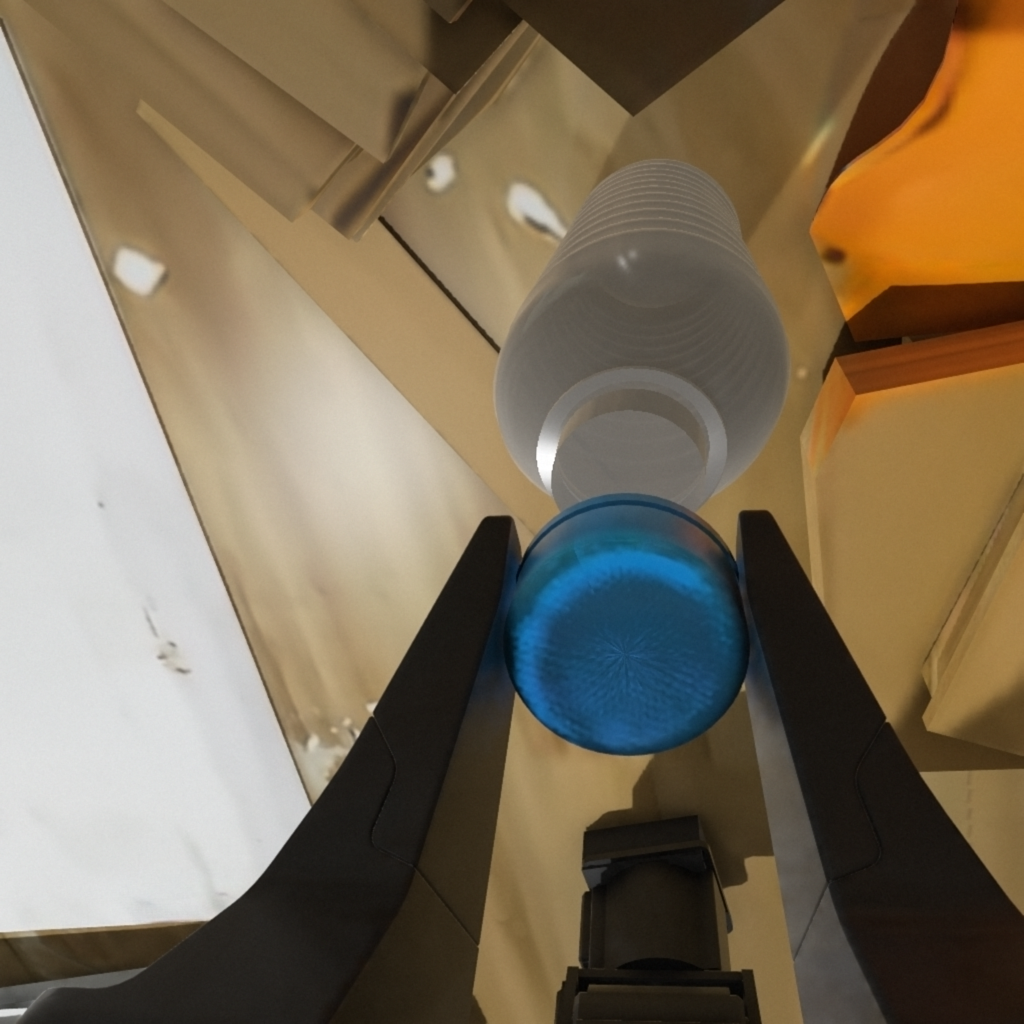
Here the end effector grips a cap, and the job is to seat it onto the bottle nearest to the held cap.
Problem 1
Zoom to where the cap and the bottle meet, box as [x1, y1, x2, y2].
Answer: [450, 370, 870, 790]
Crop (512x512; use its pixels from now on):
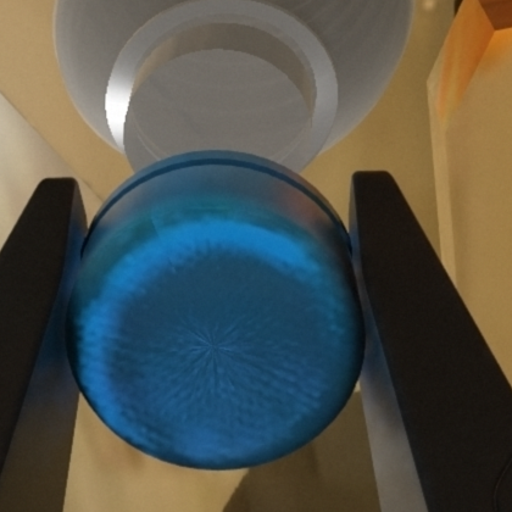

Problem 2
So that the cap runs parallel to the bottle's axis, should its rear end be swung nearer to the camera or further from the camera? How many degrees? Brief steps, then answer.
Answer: Leading end at (216, 281)
10 mm back along its center line: (215, 320)
If it were straight, that would be at (215, 333)
The difference has a component of 12.1 px nearer to the camera
At about 7.61 px/mm, that's 12.1 / 7.61 = 1.6 mm
Its rear end leans asin(1.6 / 10) = 9° that way, so its leading end points further from the camera
Answer: 9 degrees further

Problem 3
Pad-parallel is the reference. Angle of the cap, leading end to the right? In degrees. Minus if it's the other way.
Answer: -1

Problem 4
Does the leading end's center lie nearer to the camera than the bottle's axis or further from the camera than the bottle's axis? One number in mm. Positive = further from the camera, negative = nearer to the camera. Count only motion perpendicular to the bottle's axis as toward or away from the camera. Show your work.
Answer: Leading end at (216, 281), bottle at (216, 135)
Gap along the axis ≈ 33.8 mm
Pushed straight on, it lands at (217, 147)
Its miss has a component of 12.0 px further from the camera
Scale that way ≈ 6.39 px/mm
Offset = 12.0 / 6.39 = 1.9 mm
Answer: 1.9

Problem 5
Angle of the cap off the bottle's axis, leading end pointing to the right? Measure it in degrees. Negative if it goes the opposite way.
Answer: 1

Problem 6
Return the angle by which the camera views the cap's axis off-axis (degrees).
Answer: 24

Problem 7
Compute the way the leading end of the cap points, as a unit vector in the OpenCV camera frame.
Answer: [0.12, -0.33, 0.94]

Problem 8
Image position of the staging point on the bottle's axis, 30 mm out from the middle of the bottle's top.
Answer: (215, 250)
